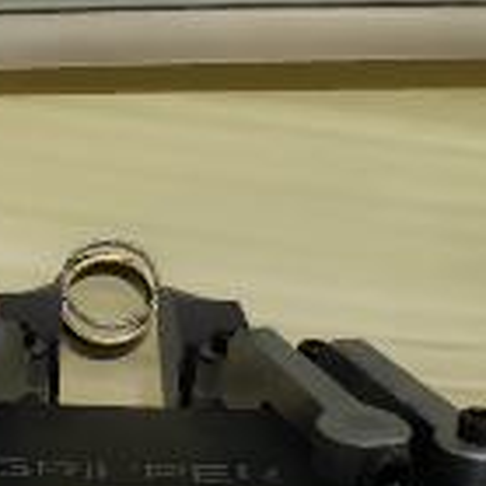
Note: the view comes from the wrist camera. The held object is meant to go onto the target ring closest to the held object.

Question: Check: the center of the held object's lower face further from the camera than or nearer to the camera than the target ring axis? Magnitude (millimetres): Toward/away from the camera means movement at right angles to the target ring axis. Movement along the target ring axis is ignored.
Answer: 0.1 mm nearer

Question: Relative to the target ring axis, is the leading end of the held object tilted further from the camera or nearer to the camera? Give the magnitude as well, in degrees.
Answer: 0 degrees

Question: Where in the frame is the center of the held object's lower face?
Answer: x=109, y=286

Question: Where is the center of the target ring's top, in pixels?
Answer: x=109, y=296

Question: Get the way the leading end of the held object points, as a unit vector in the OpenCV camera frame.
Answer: [0.03, 0.56, 0.83]

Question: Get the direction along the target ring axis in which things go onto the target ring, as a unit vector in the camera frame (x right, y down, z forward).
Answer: [0.06, 0.57, 0.82]

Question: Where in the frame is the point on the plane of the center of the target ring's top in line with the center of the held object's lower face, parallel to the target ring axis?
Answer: x=109, y=296

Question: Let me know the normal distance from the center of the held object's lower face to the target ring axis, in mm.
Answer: 0.1
